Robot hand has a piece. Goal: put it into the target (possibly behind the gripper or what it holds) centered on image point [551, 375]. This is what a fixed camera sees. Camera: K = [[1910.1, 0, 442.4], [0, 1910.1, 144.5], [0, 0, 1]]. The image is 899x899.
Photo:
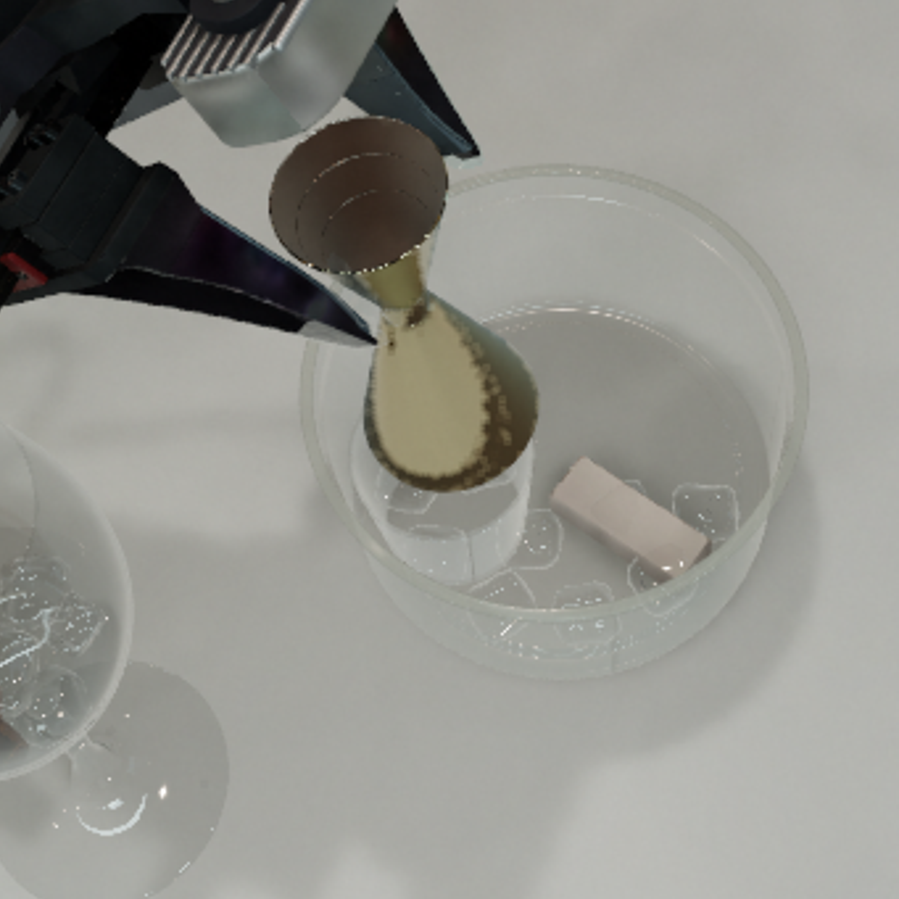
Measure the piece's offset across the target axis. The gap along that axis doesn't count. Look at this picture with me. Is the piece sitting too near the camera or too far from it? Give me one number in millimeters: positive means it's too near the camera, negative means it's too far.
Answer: +12 mm

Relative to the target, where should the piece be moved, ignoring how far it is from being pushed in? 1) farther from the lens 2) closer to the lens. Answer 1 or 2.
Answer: 1

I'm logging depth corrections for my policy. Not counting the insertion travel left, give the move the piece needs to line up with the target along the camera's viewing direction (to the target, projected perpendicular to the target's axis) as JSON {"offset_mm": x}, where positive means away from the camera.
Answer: {"offset_mm": 12}

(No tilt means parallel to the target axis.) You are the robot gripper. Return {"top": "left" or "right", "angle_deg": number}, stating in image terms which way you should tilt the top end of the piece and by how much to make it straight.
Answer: {"top": "right", "angle_deg": 6}

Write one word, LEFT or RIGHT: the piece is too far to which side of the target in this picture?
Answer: LEFT

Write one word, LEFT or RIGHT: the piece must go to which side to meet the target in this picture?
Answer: RIGHT

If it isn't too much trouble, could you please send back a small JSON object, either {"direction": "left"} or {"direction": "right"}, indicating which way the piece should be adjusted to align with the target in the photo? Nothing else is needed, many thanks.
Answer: {"direction": "right"}
